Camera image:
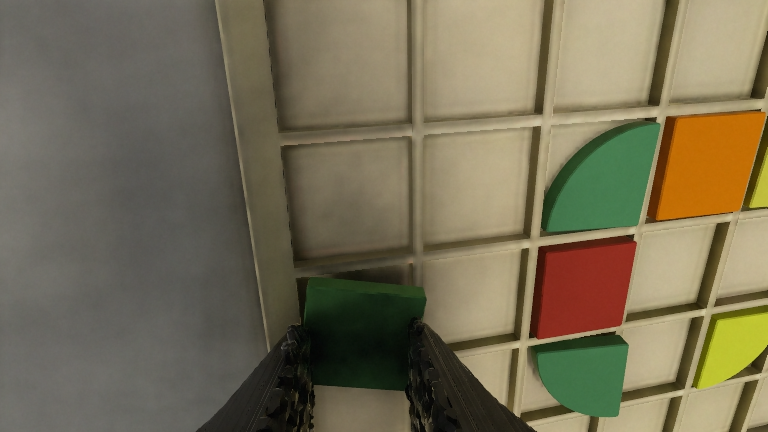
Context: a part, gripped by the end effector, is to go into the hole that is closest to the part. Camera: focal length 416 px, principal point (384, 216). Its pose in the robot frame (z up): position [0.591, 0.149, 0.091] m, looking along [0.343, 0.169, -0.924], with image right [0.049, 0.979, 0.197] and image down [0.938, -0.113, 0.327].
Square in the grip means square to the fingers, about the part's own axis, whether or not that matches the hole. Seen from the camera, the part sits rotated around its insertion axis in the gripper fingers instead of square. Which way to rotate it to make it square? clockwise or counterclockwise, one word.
counterclockwise
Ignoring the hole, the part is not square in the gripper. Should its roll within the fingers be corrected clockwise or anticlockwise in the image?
Anticlockwise
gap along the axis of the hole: 3.2 mm
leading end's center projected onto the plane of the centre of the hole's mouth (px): (358, 322)
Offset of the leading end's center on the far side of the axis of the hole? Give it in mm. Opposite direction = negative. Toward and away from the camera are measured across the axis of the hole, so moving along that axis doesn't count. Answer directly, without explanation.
0.3
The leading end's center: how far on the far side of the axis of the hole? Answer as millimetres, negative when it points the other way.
0.3
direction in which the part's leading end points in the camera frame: [-0.06, -0.34, 0.94]
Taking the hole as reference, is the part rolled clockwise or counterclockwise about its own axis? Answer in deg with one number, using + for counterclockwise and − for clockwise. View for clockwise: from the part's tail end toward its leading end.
-9.9
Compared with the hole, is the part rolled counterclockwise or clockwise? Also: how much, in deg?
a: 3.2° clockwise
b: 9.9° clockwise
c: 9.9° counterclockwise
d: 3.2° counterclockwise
b
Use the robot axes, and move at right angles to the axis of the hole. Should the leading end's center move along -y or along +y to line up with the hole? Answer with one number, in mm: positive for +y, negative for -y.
-0.1
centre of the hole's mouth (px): (358, 321)
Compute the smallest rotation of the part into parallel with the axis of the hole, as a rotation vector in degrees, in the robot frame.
[-8, 0, 0]
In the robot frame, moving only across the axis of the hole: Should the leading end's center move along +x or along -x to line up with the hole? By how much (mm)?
-x, 0.3 mm
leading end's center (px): (360, 329)
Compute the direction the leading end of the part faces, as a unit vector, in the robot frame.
[0.00, 0.14, -0.99]
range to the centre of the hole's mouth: 10.3 cm
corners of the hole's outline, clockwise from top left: (293, 277), (413, 262), (414, 359), (306, 377)
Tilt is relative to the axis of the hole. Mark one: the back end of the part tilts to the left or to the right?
left
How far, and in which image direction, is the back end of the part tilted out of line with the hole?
8.1° to the left
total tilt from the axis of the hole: 8.2°
